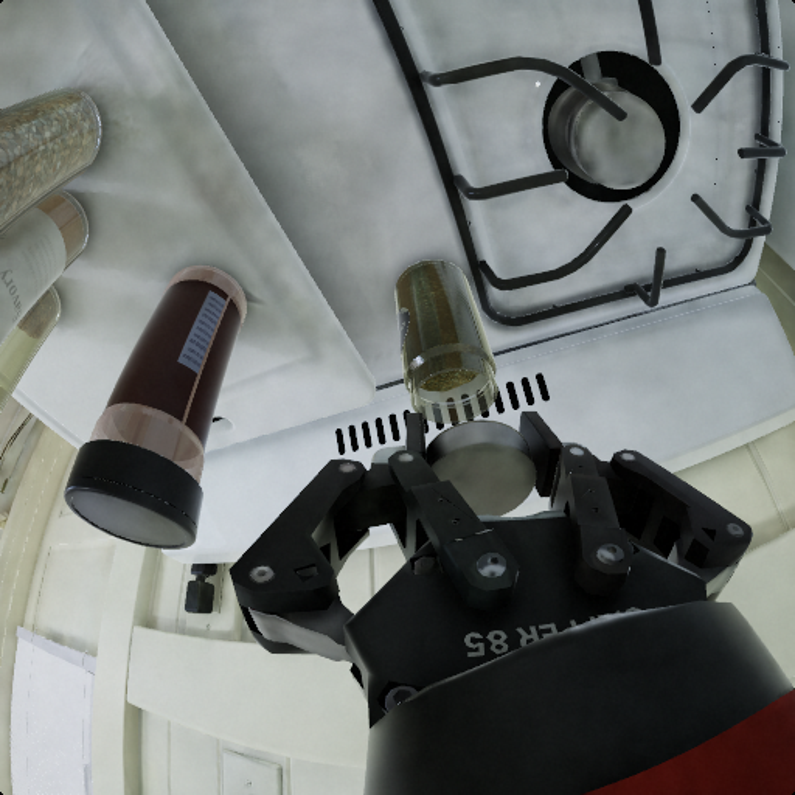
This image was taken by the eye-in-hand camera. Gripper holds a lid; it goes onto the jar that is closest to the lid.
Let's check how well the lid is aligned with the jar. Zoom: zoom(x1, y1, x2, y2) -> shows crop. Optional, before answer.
zoom(360, 310, 590, 540)
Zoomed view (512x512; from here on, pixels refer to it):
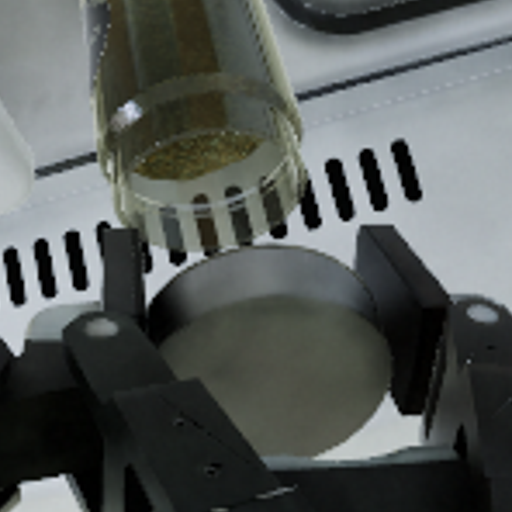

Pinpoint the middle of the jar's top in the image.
(210, 195)

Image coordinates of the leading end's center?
(258, 340)

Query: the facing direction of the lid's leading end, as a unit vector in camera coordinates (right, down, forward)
[0.03, -0.55, 0.84]

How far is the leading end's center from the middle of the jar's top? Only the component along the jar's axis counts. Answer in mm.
33 mm

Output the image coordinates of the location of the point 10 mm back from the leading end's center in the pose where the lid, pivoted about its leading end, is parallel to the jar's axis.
(267, 388)

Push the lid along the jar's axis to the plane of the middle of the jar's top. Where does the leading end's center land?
(231, 203)

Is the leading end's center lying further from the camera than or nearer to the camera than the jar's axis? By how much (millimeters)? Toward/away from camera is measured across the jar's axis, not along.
4 mm further

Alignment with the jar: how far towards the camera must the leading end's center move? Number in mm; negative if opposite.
4

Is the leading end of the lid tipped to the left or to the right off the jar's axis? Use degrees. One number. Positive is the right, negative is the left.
1

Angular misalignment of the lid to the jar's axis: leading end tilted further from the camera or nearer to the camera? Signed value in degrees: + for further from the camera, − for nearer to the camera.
18
